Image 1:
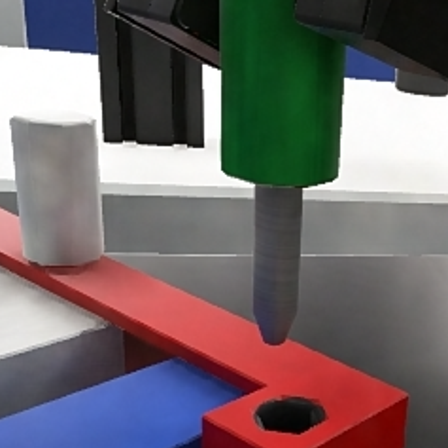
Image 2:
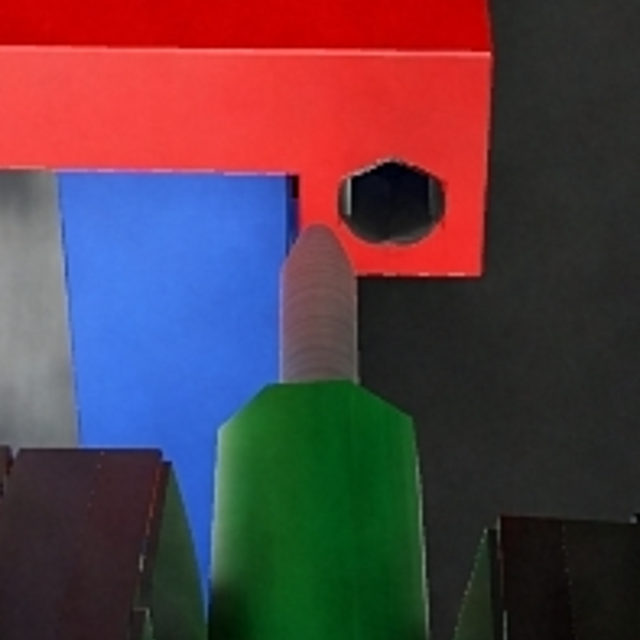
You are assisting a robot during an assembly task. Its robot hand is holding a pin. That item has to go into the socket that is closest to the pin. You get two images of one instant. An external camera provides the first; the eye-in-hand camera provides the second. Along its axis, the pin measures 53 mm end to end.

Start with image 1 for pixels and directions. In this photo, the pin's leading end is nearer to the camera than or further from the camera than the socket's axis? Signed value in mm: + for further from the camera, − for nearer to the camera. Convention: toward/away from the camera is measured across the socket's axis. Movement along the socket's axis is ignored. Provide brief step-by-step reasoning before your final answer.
Image 1: leading end at (274, 342), socket at (289, 413)
Image 2: leading end at (318, 234), socket at (391, 205)
Let g be the gap along the axis, d the offset away from image 1's camera, and s the offset to the right in image 1
s ≈ -2.3 mm
In image 1 it looks 9.9 mm out along the axis: 0.86 g + 0.52 d + 0.01 s = 9.9
In image 2 it looks 2.4 mm out along the axis: 0.62 g - 0.56 d - 0.55 s = 2.4
Solving: g = 7.6 mm, d = 6.4 mm
Final answer: +6.4
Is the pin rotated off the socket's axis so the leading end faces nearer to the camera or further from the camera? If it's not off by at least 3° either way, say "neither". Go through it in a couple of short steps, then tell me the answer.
If it were straight, the pin would be seen about 64° from end-on
It's seen about 63° from end-on
Its back end leans 64 - 63 = 1° nearer to the camera, so its leading end points further from the camera
Final answer: neither
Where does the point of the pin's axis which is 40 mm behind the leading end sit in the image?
(283, 43)
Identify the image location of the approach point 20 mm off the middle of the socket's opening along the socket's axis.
(293, 277)
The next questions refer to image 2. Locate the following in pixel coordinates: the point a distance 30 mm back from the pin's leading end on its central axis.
(319, 507)
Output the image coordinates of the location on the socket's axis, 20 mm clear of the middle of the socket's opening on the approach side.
(396, 364)
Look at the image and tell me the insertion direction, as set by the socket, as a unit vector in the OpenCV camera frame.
[0.11, -0.51, 0.85]
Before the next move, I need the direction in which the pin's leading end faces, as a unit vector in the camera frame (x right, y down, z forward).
[0.10, -0.51, 0.85]
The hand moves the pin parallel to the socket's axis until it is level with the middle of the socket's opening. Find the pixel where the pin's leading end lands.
(319, 178)
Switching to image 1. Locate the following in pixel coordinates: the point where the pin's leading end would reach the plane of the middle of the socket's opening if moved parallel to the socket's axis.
(273, 390)
